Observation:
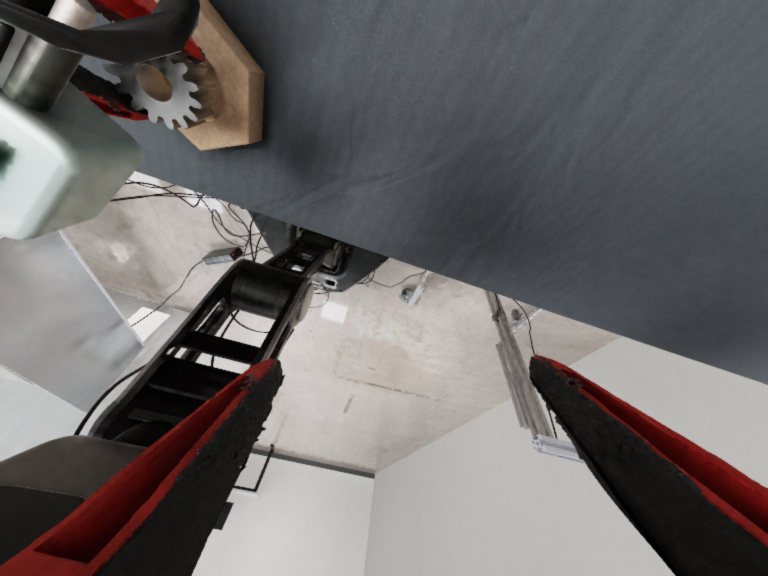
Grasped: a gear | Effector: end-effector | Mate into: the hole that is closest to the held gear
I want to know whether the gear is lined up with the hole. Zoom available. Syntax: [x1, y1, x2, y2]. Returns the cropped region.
[40, 0, 250, 210]
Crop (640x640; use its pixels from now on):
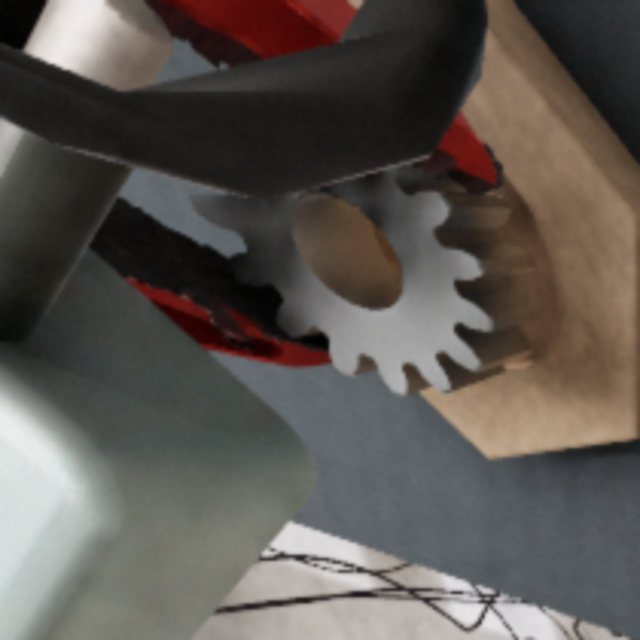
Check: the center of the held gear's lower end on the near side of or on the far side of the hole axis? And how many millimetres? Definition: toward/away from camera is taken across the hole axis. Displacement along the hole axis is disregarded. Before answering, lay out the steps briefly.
Leading end at (421, 249), hole at (461, 251)
Gap along the axis ≈ 20.3 mm
Pushed straight in, it lands at (493, 253)
Its miss has a component of 31.7 px to the near side
Scale that way ≈ 4.15 px/mm
Offset = 31.7 / 4.15 = 7.6 mm
=> near side, 7.6 mm
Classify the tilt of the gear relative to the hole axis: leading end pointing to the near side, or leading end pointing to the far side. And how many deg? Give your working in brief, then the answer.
If it were straight, the gear would be seen about 41° from end-on
It's seen about 26° from end-on
Its tail end leans 41 - 26 = 15° to the near side, so its leading end points to the far side
=> far side, 15°
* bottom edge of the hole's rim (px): (506, 369)
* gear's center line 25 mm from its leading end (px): (350, 253)
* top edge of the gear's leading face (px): (354, 92)
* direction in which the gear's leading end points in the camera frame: [-0.14, -0.69, 0.71]
